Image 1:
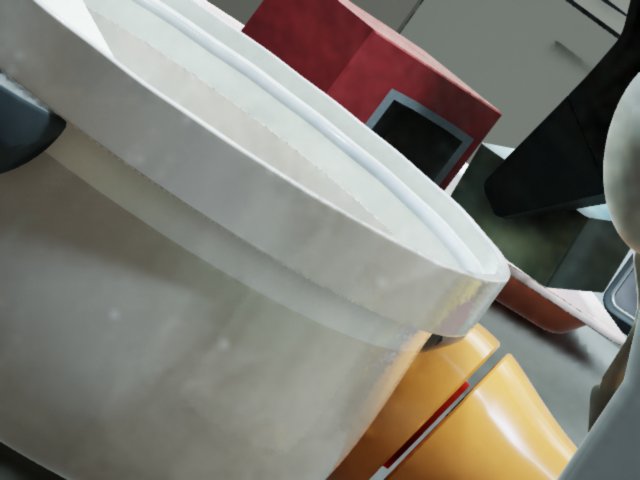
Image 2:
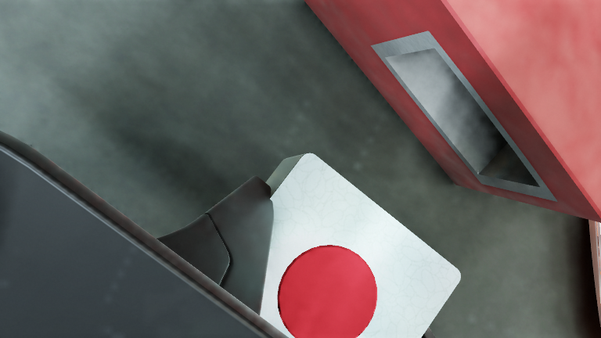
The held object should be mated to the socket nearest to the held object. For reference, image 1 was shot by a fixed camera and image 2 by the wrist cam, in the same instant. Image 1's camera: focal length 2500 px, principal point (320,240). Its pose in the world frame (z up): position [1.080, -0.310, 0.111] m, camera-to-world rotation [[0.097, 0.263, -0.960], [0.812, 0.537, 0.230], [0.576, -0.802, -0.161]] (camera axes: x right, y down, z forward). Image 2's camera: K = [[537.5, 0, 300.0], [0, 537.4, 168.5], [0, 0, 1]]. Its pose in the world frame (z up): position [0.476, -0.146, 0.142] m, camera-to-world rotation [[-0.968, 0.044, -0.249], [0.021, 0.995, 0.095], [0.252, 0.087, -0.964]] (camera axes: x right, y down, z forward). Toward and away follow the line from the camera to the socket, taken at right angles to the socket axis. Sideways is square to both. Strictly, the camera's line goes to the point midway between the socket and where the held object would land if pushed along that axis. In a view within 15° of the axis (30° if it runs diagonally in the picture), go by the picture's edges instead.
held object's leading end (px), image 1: (491,181)
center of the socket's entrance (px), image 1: (404,154)
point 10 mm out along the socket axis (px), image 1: (427,173)
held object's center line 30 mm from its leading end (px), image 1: (576,241)
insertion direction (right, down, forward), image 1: [-0.62, -0.55, 0.56]
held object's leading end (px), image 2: (369,210)
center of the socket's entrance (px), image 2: (459,119)
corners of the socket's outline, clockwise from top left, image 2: (384,57), (435,47), (542,187), (477,174)
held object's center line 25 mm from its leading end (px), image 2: (295,312)
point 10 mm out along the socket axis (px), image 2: (429,149)
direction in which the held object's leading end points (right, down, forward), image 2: [0.60, -0.79, 0.14]
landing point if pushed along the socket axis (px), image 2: (472,103)
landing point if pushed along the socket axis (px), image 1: (417,120)

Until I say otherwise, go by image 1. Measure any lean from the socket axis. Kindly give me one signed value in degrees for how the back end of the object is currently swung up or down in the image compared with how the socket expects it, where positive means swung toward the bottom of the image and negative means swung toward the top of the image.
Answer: -4°

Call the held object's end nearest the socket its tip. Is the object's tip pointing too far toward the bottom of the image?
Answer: Yes

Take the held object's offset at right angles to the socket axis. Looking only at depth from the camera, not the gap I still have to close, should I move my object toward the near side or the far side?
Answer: Toward the far side.

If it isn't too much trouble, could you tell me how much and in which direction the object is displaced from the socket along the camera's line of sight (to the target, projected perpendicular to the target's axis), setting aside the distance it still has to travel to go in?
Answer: 5.7 mm toward the camera

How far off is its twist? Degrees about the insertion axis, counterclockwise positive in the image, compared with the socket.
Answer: +9

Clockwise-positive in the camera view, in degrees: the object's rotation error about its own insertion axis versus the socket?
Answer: -9°

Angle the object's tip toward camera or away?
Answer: away

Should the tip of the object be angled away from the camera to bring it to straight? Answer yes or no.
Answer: yes

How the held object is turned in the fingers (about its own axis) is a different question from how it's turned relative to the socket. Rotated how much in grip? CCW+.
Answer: +9°

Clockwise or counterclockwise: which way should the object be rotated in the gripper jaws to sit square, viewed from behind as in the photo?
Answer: Clockwise
